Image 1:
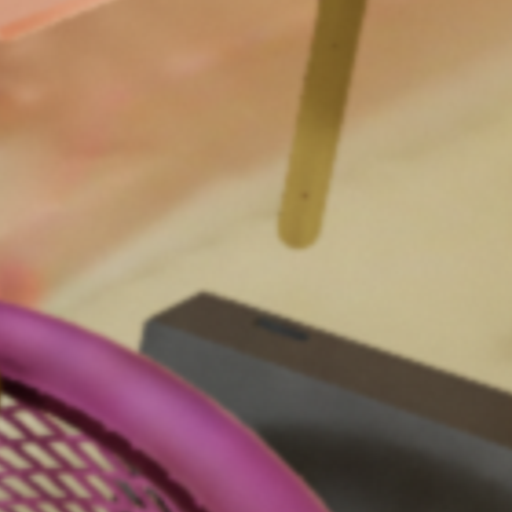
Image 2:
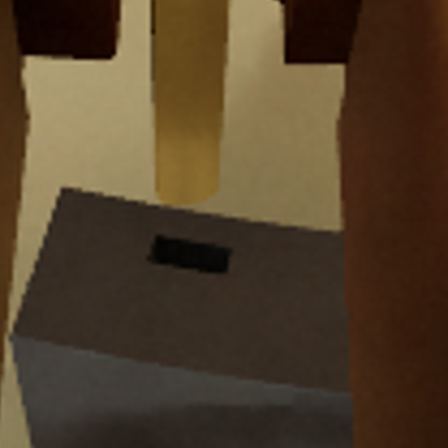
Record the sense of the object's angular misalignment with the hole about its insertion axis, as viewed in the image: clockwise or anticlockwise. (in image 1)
anticlockwise

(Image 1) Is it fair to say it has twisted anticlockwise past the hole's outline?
Yes

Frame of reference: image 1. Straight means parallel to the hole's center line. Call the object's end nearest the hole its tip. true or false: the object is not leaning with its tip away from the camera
false

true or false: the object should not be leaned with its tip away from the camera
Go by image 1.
true

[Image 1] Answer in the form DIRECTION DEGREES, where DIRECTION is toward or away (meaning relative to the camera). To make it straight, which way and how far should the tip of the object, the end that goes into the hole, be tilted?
toward 8
